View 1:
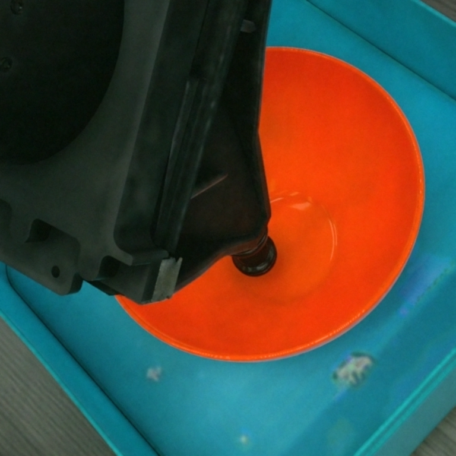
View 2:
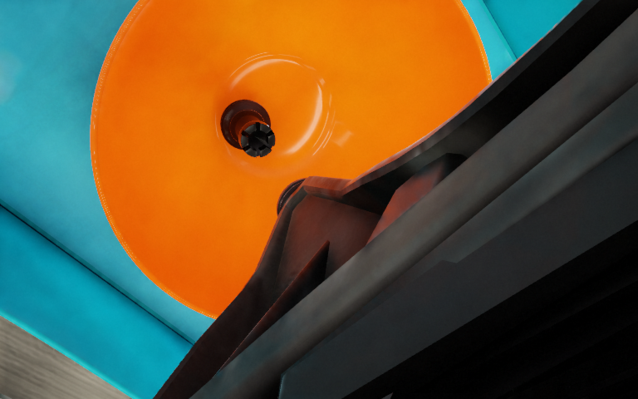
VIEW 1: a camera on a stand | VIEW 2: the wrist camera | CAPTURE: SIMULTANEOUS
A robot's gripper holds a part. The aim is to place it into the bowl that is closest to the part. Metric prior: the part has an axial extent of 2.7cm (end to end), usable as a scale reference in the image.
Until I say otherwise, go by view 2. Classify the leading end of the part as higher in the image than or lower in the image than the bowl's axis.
lower
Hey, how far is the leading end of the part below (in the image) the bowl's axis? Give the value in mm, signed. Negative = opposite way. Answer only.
+15
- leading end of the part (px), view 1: (242, 234)
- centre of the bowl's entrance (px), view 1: (249, 191)
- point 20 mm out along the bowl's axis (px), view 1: (234, 166)
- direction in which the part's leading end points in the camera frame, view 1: [0.24, 0.43, 0.87]
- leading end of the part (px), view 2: (305, 206)
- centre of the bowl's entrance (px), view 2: (315, 152)
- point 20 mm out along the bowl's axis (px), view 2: (339, 173)
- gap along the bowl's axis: 1 mm
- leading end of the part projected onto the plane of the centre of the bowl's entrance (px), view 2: (304, 205)
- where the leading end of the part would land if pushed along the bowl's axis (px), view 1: (243, 235)
